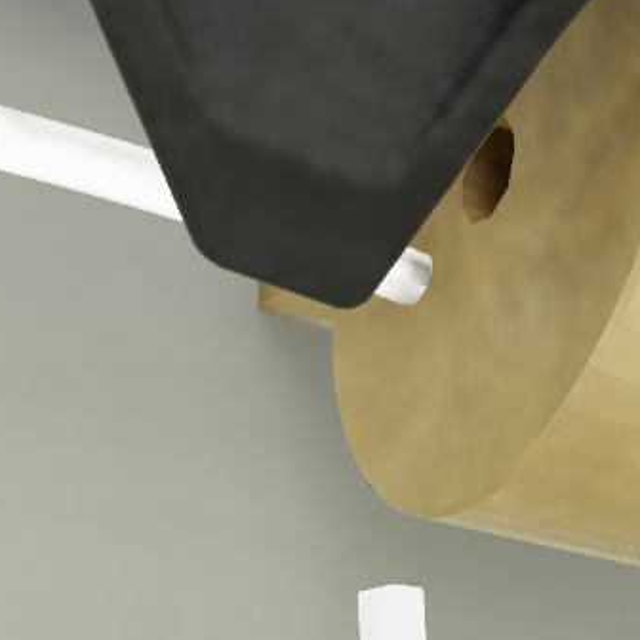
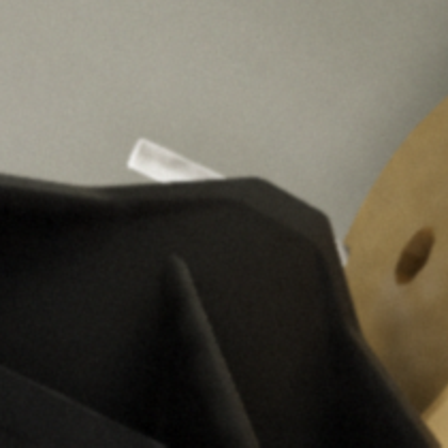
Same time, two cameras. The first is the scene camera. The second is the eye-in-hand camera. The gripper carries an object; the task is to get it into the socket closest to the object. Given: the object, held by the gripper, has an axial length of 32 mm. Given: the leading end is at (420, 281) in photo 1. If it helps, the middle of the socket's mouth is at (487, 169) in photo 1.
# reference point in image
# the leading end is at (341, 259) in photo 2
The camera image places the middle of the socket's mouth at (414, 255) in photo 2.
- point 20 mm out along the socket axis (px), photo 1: (238, 87)
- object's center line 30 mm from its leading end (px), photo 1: (10, 141)
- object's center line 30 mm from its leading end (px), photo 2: (145, 156)
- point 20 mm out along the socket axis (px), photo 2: (277, 185)
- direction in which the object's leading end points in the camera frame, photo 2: [0.85, 0.47, 0.23]
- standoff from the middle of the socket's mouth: 5 mm
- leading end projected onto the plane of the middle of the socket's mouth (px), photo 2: (373, 275)
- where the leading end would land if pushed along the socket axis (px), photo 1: (480, 298)

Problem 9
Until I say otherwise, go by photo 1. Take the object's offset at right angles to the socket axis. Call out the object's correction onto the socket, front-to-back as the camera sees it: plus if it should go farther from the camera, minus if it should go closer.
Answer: +5 mm

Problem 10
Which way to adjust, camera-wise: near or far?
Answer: Far.

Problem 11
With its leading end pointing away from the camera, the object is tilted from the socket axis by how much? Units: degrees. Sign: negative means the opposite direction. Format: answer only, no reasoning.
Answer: -1

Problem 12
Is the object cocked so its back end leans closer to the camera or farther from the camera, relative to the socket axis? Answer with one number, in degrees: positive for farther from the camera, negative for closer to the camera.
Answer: 1

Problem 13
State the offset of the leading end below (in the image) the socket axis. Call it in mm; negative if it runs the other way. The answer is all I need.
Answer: 9

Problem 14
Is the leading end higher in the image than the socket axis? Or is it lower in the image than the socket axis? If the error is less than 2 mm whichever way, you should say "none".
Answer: lower
